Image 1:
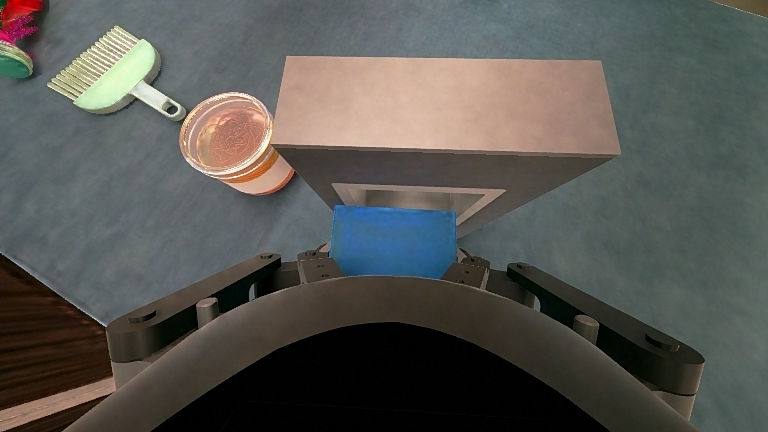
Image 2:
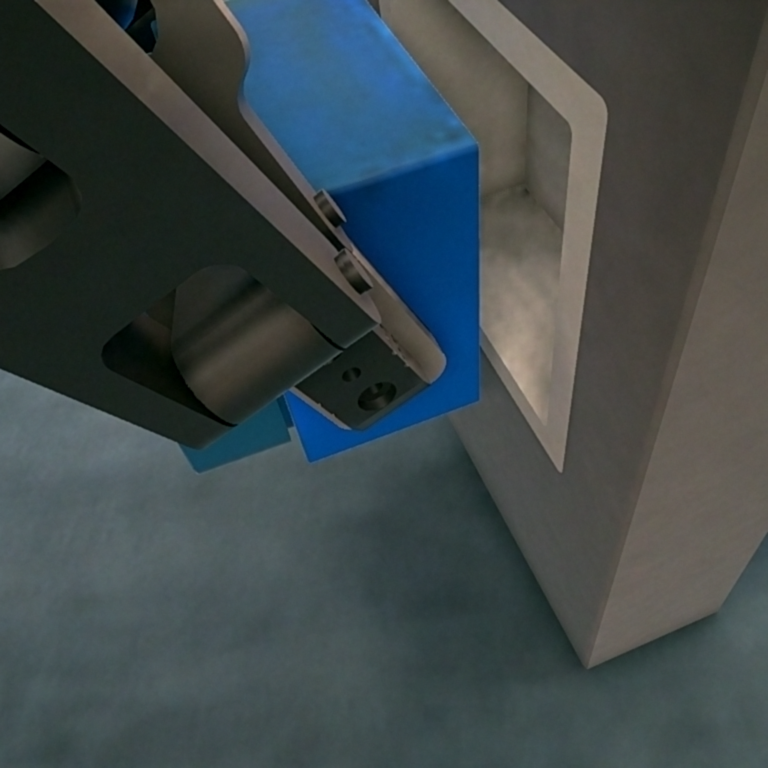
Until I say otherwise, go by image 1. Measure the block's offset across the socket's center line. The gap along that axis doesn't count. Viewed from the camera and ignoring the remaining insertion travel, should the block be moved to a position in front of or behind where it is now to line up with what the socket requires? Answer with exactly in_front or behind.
in_front

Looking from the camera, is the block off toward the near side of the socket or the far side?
Far side

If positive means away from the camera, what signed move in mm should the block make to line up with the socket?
-4.3 mm

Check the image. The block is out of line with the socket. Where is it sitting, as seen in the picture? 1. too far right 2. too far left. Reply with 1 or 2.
2

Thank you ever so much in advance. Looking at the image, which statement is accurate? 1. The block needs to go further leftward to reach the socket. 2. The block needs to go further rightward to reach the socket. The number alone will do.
2
